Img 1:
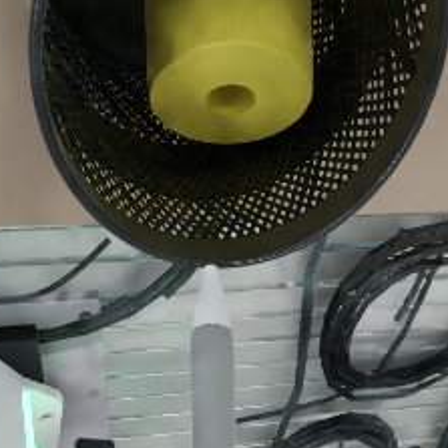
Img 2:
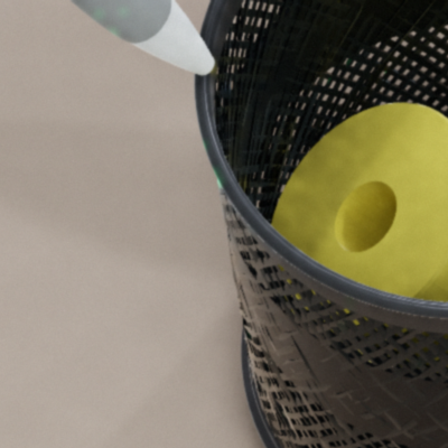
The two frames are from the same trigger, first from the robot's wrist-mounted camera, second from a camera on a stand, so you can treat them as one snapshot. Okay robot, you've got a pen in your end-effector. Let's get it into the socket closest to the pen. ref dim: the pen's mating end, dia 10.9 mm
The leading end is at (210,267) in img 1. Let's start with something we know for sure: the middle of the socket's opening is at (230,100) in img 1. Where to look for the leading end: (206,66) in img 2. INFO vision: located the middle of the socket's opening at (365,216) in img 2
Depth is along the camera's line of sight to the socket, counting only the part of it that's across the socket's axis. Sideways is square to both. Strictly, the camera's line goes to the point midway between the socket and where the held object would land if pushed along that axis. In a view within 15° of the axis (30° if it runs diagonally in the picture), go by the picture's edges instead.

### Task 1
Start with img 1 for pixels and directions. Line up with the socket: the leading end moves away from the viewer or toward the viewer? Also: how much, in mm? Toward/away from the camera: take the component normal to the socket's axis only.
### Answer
2.7 mm away
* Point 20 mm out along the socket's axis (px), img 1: (233,183)
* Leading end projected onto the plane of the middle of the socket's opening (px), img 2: (369,178)
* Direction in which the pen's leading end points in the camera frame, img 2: [0.55, 0.40, 0.73]
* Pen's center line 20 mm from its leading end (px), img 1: (212,348)
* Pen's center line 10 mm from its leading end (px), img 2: (167,33)
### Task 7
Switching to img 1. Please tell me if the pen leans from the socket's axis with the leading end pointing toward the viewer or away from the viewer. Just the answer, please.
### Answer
Away
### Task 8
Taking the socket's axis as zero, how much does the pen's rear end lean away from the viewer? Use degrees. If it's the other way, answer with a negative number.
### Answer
-5
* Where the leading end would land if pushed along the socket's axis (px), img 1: (204,94)
